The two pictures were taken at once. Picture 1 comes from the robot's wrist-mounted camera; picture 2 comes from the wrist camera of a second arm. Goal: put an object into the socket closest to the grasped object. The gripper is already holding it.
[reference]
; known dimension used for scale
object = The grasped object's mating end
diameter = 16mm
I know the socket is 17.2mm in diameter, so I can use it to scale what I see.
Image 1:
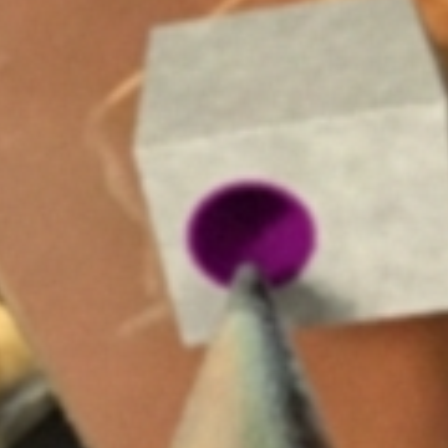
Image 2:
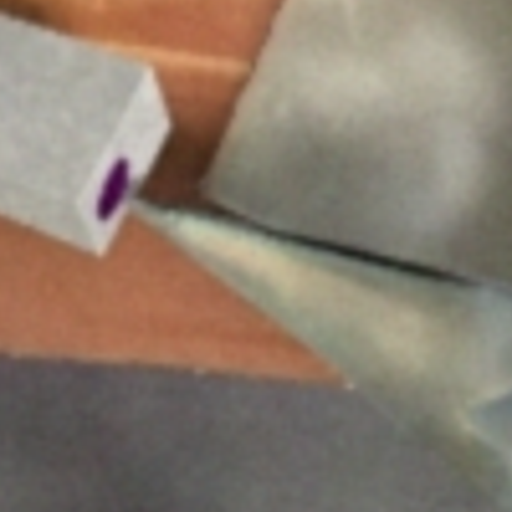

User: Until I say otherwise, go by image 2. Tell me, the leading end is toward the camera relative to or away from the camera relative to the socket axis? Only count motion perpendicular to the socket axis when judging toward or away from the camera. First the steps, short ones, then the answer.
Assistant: Image 2: leading end at (127, 200), socket at (113, 189)
Image 1: leading end at (249, 266), socket at (251, 238)
Let g be the gap along the axis, d the offset away from image 2's camera, and s the offset downward in image 2
s ≈ 1.5 mm
In image 2 it looks 4.6 mm out along the axis: 0.94 g + 0.33 d = 4.6
In image 1 it looks 4.3 mm out along the axis: 0.49 g + 0.77 d + 0.41 s = 4.3
Solving: g = 4.1 mm, d = 2.2 mm
Final answer: away
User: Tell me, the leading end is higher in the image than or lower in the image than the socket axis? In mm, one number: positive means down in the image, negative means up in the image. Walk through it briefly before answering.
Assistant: Leading end at (127, 200), socket at (113, 189)
Gap along the axis ≈ 4.1 mm
Pushed straight in, it lands at (113, 195)
Its miss has a component of 5.3 px down in the image
Scale that way ≈ 3.58 px/mm
Offset = 5.3 / 3.58 = 1.5 mm
Final answer: 1.5
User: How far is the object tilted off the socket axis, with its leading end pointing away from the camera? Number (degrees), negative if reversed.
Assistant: -5
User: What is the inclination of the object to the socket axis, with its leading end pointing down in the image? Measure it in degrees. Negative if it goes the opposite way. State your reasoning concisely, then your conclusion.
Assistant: Leading end at (127, 200)
50 mm back along its center line: (292, 278)
If it were straight, that would be at (292, 271)
The difference has a component of 6.6 px down in the image
At about 3.7 px/mm, that's 6.6 / 3.7 = 1.8 mm
Its back end leans asin(1.8 / 50) = 2° that way, so its leading end points up in the image
Final answer: -2
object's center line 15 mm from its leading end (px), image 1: (251, 329)
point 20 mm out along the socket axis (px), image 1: (252, 309)
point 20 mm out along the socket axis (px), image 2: (178, 216)
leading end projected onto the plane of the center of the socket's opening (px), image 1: (249, 252)
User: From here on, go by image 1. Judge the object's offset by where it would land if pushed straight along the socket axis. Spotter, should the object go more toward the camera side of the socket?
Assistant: Yes
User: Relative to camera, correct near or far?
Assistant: Near
